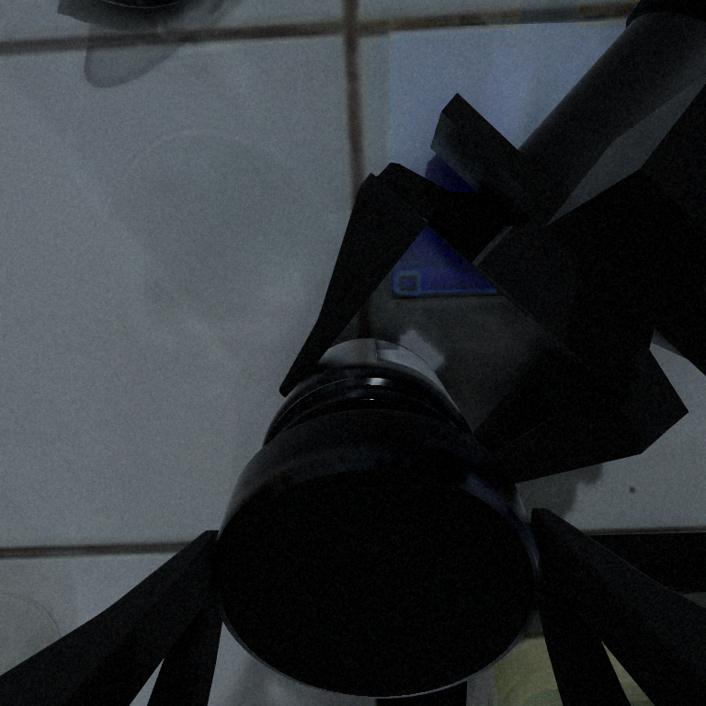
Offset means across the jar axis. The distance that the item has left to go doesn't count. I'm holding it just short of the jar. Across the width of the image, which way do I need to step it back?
To the left.

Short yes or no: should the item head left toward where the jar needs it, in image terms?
Yes

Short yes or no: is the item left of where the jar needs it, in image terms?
No

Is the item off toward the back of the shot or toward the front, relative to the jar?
Toward the front

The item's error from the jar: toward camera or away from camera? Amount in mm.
Toward camera, 0.8 mm.

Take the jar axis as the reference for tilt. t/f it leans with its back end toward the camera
false
